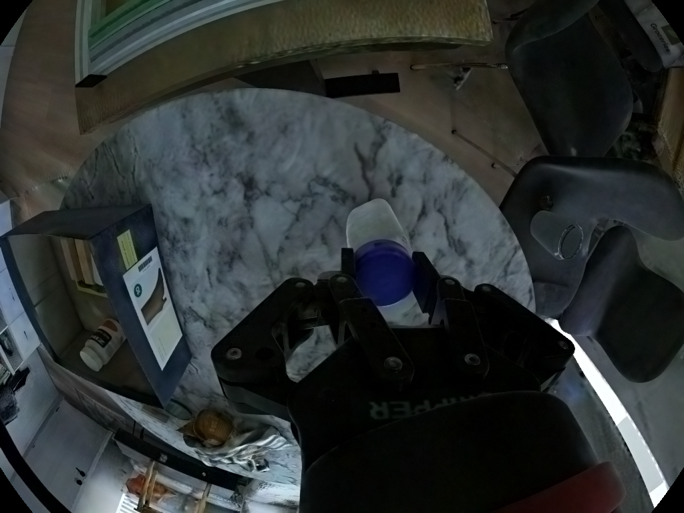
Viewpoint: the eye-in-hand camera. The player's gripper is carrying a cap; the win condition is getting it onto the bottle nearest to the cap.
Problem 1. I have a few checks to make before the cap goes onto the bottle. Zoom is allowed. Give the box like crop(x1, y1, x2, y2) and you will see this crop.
crop(270, 180, 460, 370)
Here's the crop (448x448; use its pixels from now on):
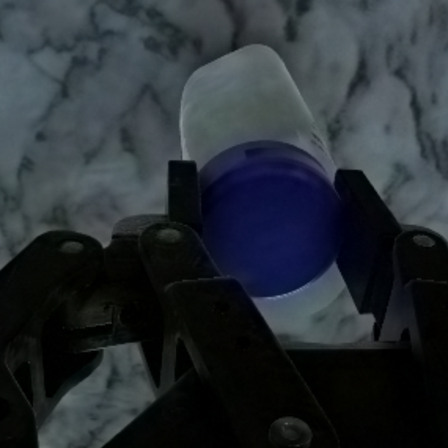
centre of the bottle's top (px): (290, 272)
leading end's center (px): (260, 206)
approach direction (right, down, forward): [0.01, -0.44, 0.90]
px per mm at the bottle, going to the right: 3.4
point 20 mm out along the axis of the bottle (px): (301, 314)
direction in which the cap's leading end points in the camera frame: [0.00, -0.44, 0.90]
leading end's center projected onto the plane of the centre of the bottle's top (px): (258, 201)
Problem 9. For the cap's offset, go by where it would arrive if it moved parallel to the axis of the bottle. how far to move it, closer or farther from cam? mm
farther, 25.1 mm
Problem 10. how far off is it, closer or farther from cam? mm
closer, 25.1 mm
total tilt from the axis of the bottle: 1°
